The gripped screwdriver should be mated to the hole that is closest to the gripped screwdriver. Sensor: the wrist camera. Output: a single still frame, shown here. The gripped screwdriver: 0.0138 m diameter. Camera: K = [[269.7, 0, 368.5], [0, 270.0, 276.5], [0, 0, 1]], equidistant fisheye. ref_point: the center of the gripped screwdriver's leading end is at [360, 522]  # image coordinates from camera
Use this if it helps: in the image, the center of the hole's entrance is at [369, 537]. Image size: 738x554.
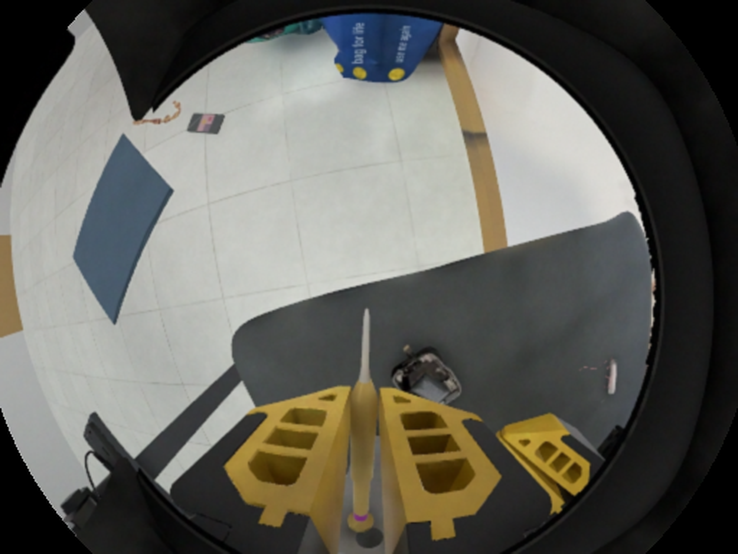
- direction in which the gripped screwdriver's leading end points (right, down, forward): [-0.03, 0.98, 0.19]
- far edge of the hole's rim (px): [365, 527]
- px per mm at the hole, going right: 1.9

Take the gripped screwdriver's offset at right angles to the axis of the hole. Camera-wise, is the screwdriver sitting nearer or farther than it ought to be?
farther
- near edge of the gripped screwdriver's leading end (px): [363, 532]
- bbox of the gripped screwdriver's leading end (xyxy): [347, 513, 373, 532]
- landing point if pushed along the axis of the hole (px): [361, 525]

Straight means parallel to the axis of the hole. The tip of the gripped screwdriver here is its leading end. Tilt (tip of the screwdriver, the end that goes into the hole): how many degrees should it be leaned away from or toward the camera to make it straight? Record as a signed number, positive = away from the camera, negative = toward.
-6°

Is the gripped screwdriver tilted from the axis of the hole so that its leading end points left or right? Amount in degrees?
left, 8 deg

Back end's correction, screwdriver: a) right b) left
b
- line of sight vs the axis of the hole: 29 deg
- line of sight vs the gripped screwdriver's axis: 27 deg
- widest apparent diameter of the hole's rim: 28 px
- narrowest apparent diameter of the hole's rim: 21 px
